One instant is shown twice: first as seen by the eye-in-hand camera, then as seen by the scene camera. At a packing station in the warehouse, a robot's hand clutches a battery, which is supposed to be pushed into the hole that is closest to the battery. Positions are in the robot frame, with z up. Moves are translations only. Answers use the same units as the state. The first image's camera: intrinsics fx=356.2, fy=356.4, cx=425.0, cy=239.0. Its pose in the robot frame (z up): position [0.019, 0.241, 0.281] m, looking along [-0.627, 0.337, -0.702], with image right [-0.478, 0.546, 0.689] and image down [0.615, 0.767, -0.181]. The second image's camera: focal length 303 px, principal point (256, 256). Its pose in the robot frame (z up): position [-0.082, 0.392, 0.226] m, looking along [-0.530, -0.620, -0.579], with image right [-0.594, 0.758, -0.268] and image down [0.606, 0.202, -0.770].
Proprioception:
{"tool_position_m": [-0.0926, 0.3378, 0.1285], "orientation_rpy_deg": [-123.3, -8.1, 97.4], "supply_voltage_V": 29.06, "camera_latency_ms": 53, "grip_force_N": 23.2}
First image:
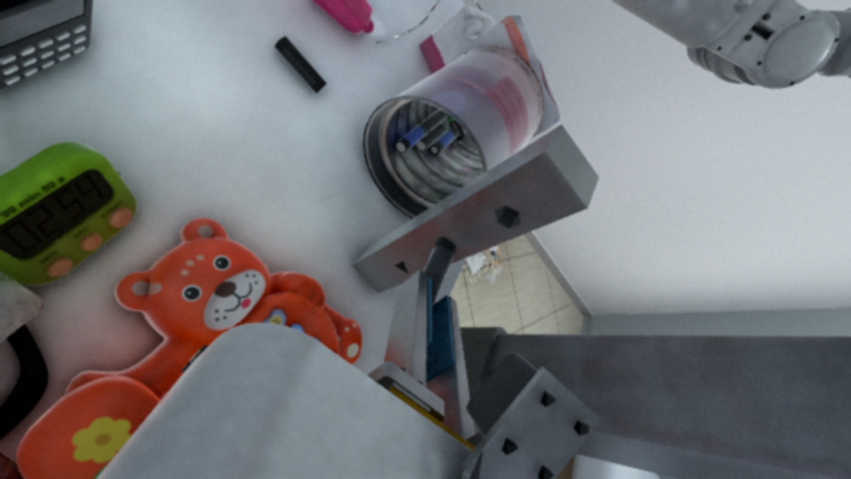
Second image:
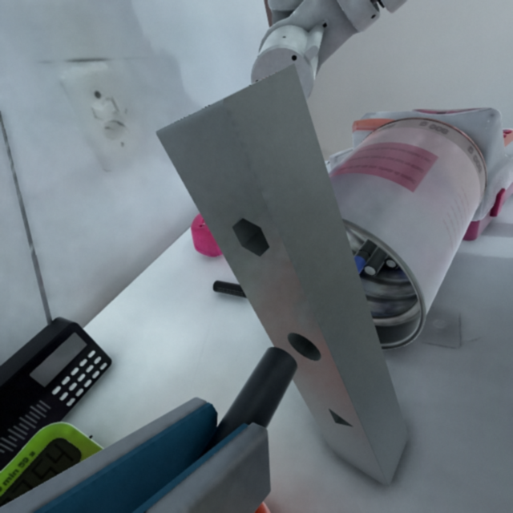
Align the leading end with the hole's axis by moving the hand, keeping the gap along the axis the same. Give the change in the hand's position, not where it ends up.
[0.0000, 0.0018, -0.0059]
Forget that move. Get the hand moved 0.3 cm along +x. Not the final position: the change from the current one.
[0.0030, 0.0000, 0.0000]
